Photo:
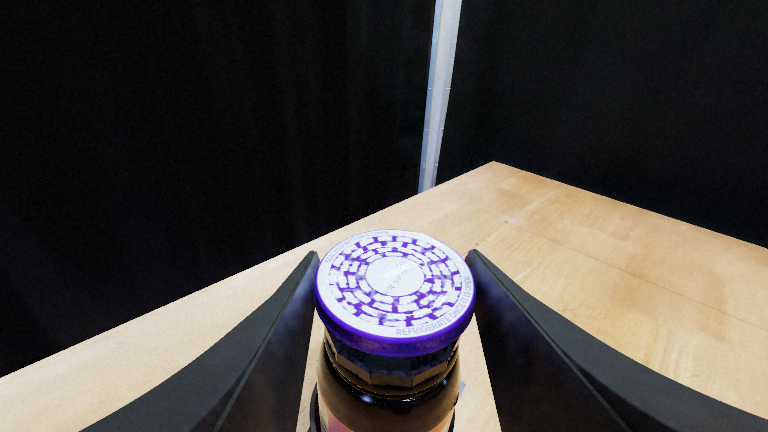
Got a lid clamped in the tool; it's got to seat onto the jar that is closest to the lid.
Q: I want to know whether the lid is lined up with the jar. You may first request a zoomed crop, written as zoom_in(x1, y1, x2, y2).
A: zoom_in(290, 192, 530, 432)
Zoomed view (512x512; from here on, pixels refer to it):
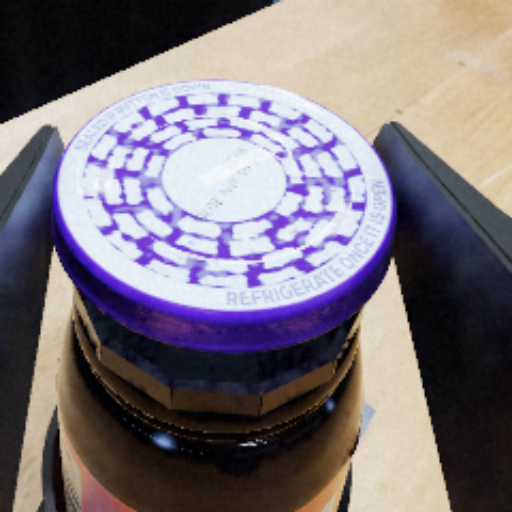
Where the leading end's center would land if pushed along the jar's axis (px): (217, 257)

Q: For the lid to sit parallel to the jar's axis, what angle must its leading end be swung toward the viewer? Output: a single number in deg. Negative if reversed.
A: 1

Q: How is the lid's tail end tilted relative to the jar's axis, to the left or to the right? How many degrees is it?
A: 1° left

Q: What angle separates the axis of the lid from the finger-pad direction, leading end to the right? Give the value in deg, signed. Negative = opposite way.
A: -1
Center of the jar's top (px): (220, 259)
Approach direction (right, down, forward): [-0.05, 0.86, 0.51]
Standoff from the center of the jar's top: 15 mm
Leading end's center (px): (222, 203)
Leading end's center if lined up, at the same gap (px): (225, 205)
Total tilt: 1°
